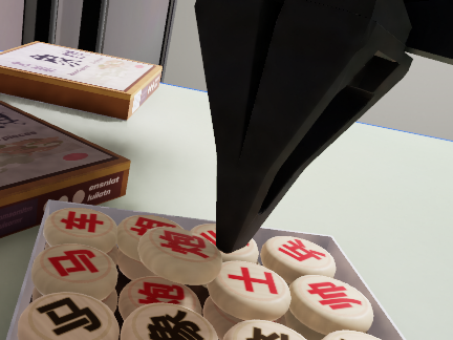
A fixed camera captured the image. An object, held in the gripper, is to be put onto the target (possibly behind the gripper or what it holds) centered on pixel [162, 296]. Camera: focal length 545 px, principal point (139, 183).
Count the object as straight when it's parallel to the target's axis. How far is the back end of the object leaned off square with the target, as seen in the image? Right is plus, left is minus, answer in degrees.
4°

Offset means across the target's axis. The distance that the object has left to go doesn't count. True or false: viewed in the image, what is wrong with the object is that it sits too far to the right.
True

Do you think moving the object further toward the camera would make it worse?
No

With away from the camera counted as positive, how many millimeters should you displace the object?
-3 mm

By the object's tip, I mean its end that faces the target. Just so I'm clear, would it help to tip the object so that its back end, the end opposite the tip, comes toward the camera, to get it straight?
Yes
